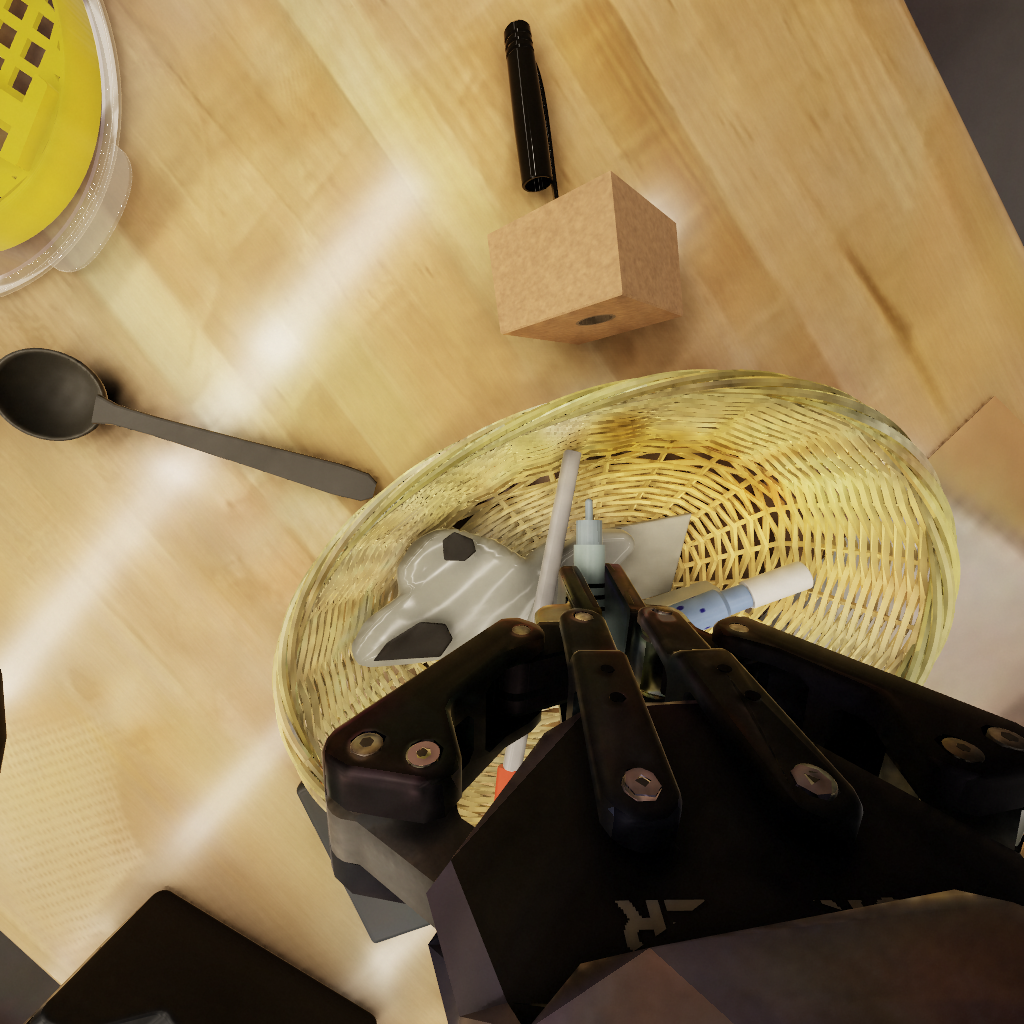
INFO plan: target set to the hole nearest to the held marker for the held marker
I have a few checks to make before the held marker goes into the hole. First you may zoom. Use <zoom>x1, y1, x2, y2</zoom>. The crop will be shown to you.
<zoom>400, 250, 750, 600</zoom>
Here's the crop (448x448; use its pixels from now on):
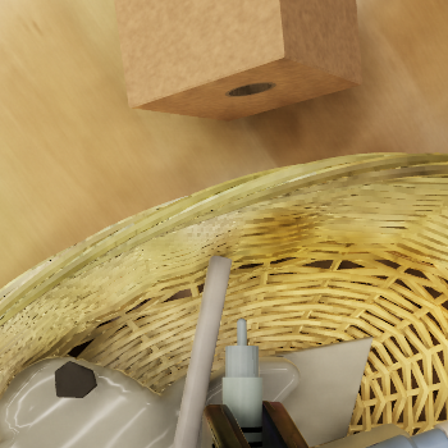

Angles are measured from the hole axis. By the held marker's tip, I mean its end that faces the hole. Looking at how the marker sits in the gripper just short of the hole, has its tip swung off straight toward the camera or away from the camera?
Its tip has swung 14.8° away from the camera.

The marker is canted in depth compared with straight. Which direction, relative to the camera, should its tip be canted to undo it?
Toward the camera

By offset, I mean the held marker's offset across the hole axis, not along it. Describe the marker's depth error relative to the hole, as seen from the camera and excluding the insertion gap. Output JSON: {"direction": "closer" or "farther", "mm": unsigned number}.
{"direction": "closer", "mm": 3.4}

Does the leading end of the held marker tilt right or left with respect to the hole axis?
right

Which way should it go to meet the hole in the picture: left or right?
Right

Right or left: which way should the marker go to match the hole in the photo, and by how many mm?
Right, 9.2 mm
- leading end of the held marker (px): (241, 318)
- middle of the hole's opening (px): (250, 89)
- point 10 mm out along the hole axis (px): (254, 128)
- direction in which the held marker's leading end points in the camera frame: [0.00, -1.00, 0.08]
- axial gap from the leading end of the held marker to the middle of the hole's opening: 61.0 mm
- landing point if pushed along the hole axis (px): (215, 93)
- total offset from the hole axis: 9.8 mm
